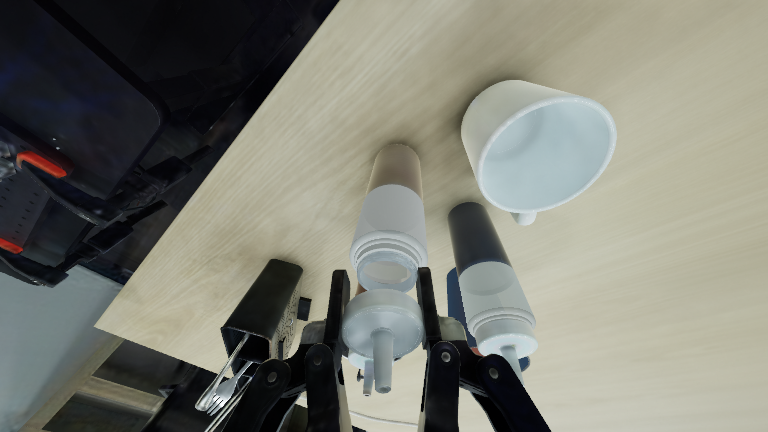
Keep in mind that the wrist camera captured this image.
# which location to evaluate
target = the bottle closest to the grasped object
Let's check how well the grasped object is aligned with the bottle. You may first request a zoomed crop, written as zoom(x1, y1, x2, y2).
zoom(300, 232, 500, 432)
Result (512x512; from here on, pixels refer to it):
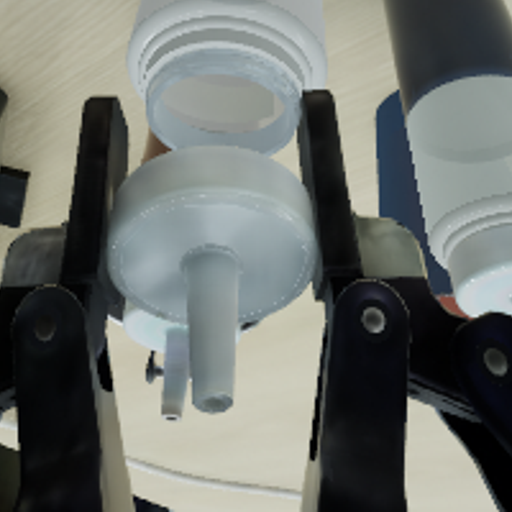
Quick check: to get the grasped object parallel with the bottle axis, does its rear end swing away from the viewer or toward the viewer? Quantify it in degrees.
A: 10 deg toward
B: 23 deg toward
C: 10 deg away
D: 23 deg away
C
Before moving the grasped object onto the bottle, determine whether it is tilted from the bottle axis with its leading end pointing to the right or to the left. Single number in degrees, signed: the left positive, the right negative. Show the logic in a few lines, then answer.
Leading end at [211, 217]
30 mm back along its center line: [212, 379]
If it were straight, that would be at [195, 392]
The difference has a component of 15.9 px to the right
At about 6.3 px/mm, that's 15.9 / 6.3 = 2.5 mm
Its rear end leans asin(2.5 / 30) = 5° that way, so its leading end points to the left
Answer: 5
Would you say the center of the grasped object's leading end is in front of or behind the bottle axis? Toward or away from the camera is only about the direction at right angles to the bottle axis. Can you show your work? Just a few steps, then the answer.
Leading end at [211, 217], bottle at [221, 120]
Gap along the axis ≈ 20.6 mm
Pushed straight on, it lands at [219, 131]
Its miss has a component of 11.3 px away from the viewer
Scale that way ≈ 2.78 px/mm
Offset = 11.3 / 2.78 = 4.1 mm
Answer: behind
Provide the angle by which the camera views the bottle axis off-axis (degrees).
52 deg
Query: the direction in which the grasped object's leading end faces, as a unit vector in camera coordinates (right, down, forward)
[-0.01, -0.47, 0.88]
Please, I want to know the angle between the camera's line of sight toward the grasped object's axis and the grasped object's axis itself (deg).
51 deg
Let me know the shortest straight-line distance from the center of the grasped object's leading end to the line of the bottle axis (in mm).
4.1 mm
